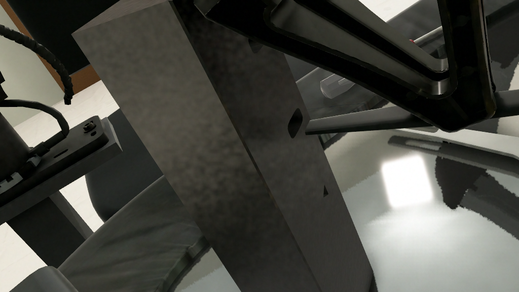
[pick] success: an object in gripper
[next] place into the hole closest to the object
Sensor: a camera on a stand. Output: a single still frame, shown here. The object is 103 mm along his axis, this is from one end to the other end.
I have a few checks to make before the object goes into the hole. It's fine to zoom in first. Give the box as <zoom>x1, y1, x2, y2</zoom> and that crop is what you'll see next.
<zoom>270, 40, 420, 190</zoom>
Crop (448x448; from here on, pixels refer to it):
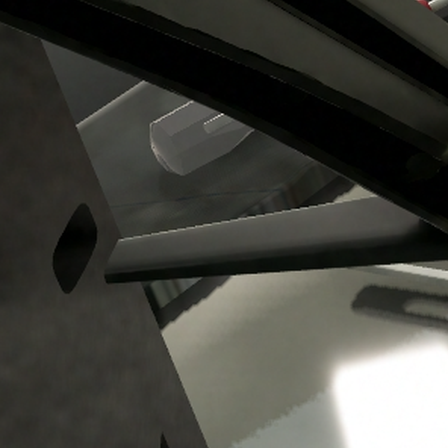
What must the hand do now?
Shift the object 2 mm up in the image and 4 mm away from the camera. Then slide it straight in.
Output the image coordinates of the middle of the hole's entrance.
(75, 247)
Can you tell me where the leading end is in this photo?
(113, 261)
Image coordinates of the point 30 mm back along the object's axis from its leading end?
(384, 228)
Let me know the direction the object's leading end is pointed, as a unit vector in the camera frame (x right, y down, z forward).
[-0.86, 0.09, 0.51]
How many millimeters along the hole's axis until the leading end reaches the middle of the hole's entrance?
6 mm
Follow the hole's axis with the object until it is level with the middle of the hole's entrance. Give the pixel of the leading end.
(63, 267)
